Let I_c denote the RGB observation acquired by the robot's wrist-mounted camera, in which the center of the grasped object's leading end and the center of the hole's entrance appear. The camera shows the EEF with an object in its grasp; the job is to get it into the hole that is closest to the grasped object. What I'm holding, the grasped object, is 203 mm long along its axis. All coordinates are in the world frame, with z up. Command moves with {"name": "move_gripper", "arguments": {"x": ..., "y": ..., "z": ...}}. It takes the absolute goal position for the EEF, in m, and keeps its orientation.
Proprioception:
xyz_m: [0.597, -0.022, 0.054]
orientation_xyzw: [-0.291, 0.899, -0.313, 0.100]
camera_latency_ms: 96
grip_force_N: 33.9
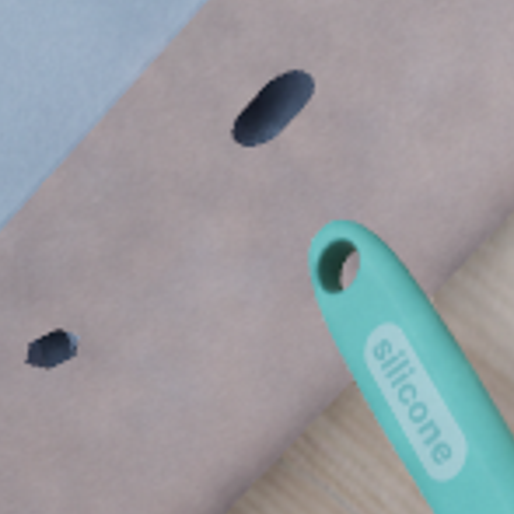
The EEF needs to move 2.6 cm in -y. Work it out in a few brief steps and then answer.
Now at [0.597, -0.022, 0.054]
Move by [0.000, -0.026, 0.000]
x: 0.597 + 0.000 = 0.597
y: -0.022 - 0.026 = -0.048
z: 0.054 + 0.000 = 0.054
=> {"name": "move_gripper", "arguments": {"x": 0.597, "y": -0.048, "z": 0.054}}
